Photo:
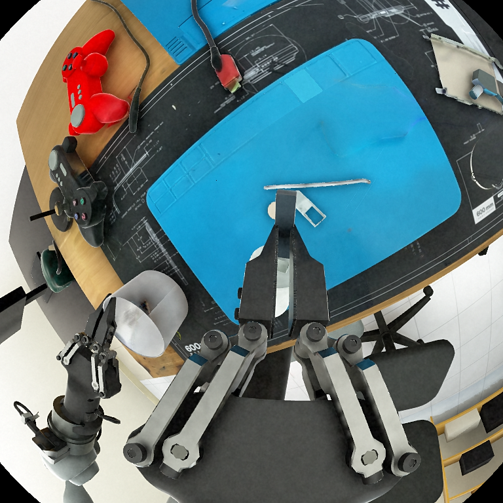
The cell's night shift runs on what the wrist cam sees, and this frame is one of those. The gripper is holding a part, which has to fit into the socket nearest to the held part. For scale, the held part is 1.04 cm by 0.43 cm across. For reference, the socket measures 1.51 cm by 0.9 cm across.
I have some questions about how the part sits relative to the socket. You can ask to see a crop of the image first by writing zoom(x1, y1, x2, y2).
zoom(220, 210, 320, 310)
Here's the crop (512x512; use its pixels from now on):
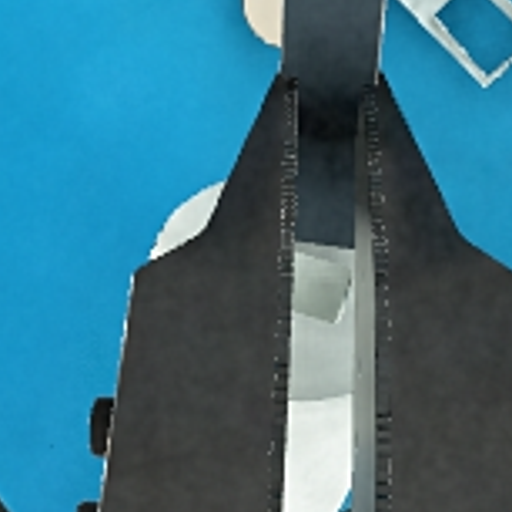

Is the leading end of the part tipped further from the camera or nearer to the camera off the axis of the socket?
further

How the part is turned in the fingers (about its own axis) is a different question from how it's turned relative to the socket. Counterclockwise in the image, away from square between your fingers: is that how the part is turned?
No

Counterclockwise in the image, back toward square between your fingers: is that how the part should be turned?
Yes

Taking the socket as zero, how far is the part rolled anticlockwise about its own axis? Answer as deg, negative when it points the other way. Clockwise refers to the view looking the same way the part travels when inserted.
4

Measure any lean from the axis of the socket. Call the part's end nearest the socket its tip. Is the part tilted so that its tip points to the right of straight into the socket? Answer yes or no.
yes

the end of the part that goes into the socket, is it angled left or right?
right

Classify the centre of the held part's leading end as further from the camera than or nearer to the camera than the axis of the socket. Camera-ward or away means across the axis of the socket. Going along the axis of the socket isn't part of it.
further

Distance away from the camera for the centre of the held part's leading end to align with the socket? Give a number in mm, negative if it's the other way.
-3.6

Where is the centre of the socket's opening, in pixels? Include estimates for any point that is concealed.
[289, 279]

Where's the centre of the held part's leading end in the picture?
[318, 232]

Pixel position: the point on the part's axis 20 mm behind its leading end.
[325, 122]

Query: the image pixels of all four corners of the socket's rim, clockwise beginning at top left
[241, 235], [354, 269], [339, 325], [222, 290]

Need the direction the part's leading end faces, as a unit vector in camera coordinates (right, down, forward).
[0.06, 0.61, 0.79]

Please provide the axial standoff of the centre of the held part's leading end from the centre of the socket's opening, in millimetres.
6.0

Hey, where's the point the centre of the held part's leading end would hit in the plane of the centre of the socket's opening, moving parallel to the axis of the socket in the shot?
[310, 261]

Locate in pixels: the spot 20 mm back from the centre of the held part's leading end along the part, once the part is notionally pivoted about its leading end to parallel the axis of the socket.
[348, 120]
